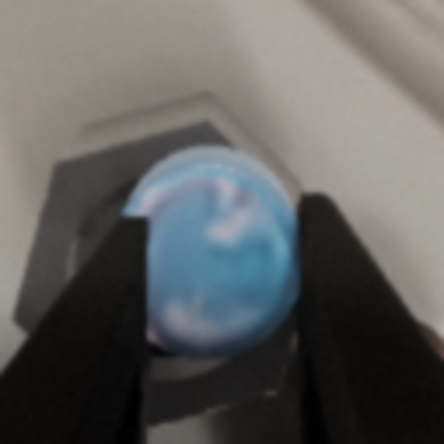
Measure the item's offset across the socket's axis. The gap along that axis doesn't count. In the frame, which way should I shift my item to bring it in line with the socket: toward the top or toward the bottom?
bottom
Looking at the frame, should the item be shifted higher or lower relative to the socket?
Lower
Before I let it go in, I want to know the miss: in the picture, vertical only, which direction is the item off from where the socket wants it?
Up
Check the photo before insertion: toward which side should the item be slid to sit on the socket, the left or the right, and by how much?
The left, 5 mm
